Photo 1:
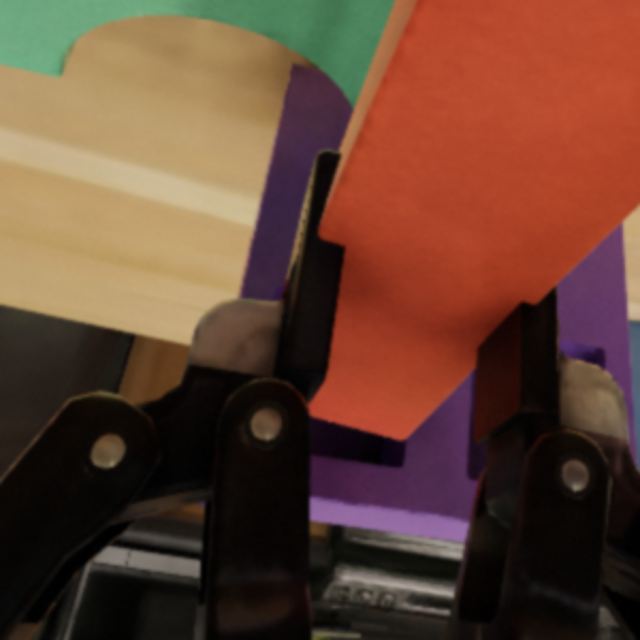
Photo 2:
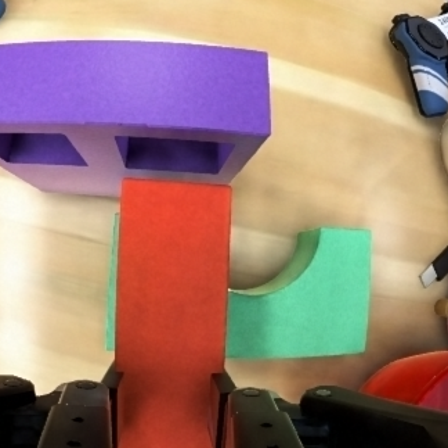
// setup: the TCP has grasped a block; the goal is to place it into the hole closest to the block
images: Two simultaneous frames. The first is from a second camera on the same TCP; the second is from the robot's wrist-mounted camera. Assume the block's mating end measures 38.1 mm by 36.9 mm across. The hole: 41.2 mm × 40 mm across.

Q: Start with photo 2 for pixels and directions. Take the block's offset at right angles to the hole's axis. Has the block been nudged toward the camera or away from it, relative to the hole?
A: Away from it
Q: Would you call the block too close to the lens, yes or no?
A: No
